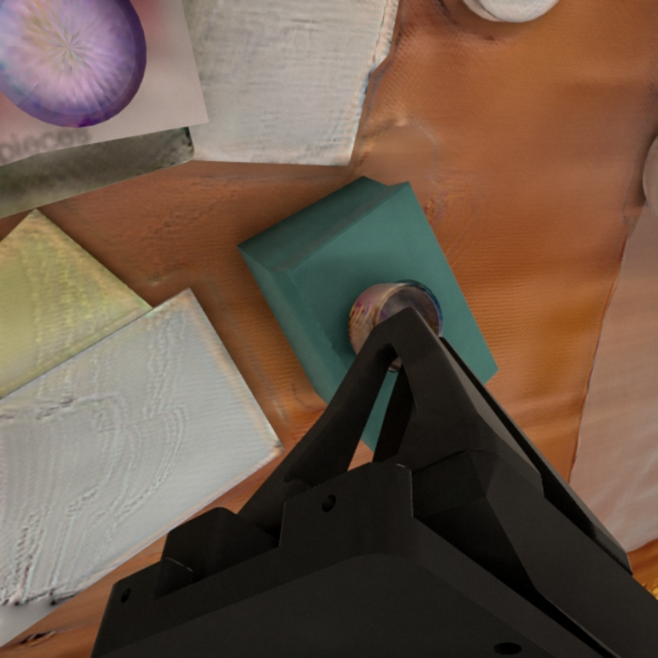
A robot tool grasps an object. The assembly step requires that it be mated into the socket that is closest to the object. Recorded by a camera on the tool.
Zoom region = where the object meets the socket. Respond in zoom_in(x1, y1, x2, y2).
zoom_in(220, 190, 510, 480)
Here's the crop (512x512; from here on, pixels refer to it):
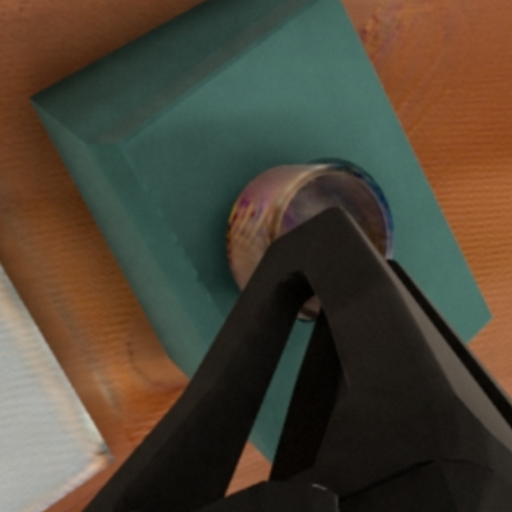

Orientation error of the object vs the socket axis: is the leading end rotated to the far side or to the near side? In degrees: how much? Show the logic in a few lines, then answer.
If it were straight, the object would be seen about 37° from end-on
It's seen about 37° from end-on
Its tail end leans 37 - 37 = 0°
So: 0 deg

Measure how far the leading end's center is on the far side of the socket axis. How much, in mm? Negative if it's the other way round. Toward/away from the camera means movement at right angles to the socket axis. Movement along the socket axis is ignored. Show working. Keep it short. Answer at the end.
Leading end at (289, 240), socket at (329, 242)
Gap along the axis ≈ 5.5 mm
Pushed straight in, it lands at (271, 238)
Its miss has a component of 58.8 px to the near side
Scale that way ≈ 4.32 px/mm
Offset = 58.8 / 4.32 = 13.6 mm
So: -13.6

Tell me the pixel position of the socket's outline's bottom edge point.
(322, 327)

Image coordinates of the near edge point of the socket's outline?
(260, 237)

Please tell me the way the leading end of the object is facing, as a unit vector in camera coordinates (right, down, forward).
[-0.53, -0.05, 0.85]
